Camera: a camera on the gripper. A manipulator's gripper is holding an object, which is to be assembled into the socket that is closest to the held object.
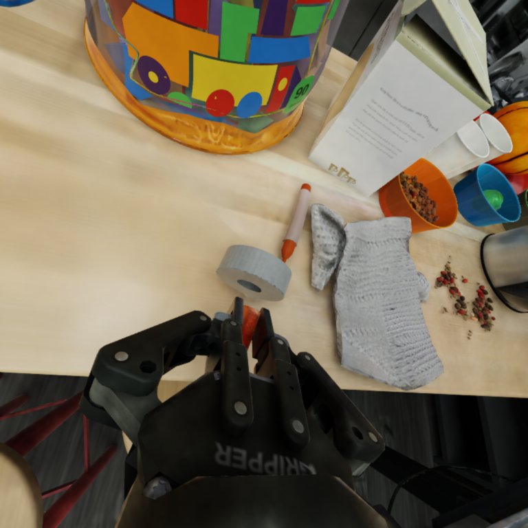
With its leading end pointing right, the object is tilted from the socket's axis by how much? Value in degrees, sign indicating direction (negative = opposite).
-1.2
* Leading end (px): [250, 309]
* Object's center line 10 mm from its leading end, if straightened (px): [245, 321]
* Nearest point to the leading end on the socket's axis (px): [240, 307]
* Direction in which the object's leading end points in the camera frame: [0.33, -0.86, 0.39]
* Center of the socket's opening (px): [249, 286]
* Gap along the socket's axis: 20.8 mm
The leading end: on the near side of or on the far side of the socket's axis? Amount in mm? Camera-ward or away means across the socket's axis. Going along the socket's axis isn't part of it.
Hard to tell from this view: somewhere between 18.0 mm to the near side and 4.0 mm to the near side. A closer look or another angle would help.
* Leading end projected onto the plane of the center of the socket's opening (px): [259, 286]
